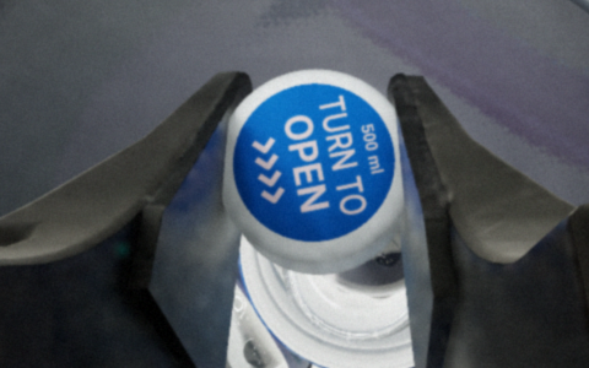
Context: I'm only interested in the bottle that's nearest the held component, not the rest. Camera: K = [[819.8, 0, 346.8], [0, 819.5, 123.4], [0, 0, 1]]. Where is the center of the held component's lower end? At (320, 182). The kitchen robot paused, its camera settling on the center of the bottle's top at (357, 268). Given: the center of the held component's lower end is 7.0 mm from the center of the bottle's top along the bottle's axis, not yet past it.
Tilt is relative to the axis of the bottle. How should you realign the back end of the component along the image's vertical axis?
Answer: Tilt it down
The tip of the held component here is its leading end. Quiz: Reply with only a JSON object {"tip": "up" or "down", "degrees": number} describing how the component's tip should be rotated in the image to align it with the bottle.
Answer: {"tip": "up", "degrees": 12}
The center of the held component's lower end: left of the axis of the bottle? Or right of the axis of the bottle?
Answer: Left
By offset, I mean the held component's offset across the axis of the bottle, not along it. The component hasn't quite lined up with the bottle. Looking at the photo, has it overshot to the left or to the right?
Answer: It has overshot to the left.
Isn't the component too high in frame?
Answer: Yes
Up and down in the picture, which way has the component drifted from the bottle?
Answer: Up
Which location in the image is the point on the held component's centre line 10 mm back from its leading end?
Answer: (316, 169)
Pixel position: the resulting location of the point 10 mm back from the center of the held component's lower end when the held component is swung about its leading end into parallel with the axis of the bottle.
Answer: (314, 182)
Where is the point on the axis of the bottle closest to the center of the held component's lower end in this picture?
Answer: (356, 272)
